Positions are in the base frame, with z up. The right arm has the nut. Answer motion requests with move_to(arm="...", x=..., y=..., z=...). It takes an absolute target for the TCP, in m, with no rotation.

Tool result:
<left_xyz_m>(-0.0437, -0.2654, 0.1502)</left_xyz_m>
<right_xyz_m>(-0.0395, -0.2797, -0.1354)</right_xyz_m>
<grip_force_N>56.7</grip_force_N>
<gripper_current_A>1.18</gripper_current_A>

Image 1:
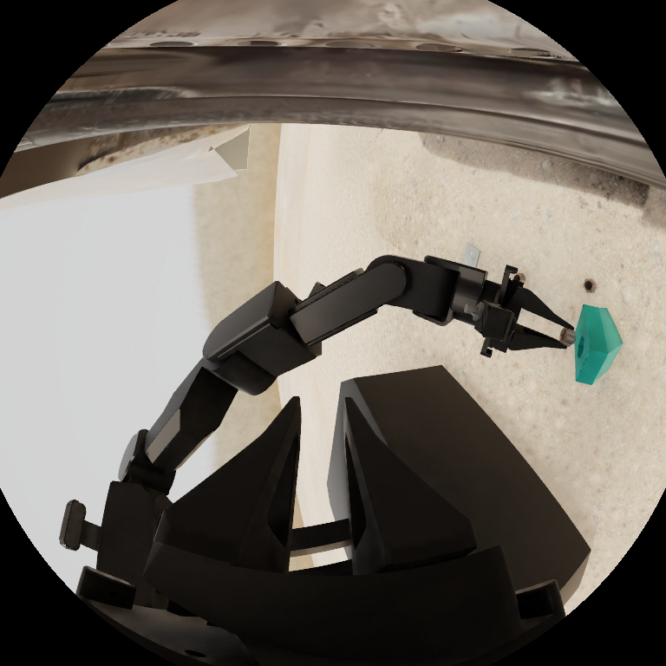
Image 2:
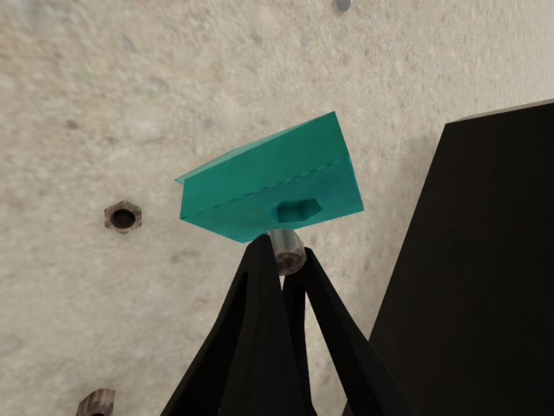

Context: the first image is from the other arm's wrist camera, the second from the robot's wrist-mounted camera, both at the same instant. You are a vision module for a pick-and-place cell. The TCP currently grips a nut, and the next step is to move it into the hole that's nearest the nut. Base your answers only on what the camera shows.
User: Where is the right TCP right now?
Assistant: (-0.0395, -0.2797, -0.1354)

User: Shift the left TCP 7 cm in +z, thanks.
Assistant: move_to(arm="left", x=-0.0437, y=-0.2654, z=0.2202)
